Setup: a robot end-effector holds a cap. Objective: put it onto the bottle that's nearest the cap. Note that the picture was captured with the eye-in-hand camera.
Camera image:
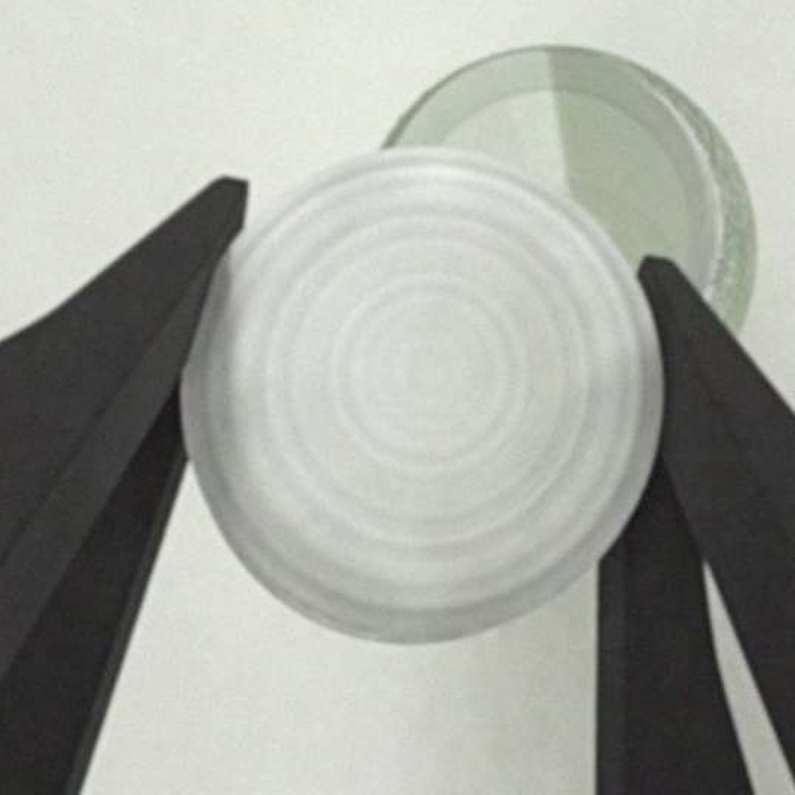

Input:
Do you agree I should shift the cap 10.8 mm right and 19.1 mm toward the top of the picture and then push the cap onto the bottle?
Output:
Not yet. Swing the cap's upper end 11° left and 10° toward the bottom of the picture, pivoting on its leading end. Then make that move, and guide it straight on.
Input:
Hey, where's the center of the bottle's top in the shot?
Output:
(543, 205)
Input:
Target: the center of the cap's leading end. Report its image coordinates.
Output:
(419, 395)
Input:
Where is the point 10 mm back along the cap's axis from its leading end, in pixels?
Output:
(427, 375)
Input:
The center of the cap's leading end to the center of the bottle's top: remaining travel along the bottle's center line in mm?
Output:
Can't tell exactly from nearly end-on: about 10 to 24 mm. A side view would help.
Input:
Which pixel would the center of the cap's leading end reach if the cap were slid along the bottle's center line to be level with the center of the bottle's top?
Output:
(438, 392)
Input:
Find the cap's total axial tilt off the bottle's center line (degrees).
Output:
15°
